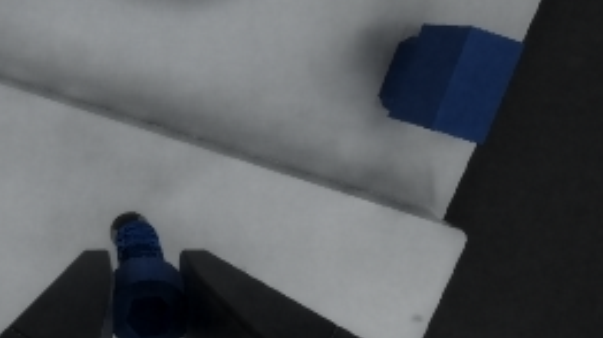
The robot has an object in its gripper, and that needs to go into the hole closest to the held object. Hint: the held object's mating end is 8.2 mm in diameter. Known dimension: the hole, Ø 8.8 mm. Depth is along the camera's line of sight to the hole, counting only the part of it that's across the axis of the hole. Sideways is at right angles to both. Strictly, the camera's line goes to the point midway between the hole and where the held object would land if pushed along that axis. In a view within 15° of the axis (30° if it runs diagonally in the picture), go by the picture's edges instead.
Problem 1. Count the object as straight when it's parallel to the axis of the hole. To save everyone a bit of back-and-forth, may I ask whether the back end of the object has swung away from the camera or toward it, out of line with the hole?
Away
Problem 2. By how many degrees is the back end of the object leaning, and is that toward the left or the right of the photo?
6°, toward the left.
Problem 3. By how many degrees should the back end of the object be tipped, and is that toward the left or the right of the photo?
6°, toward the right.
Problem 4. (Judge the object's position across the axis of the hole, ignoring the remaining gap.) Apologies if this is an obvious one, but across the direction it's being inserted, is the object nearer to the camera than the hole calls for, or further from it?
nearer
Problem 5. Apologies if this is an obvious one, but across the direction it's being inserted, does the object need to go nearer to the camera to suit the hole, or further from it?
further
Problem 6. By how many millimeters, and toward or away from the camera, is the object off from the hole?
4.8 mm toward the camera.
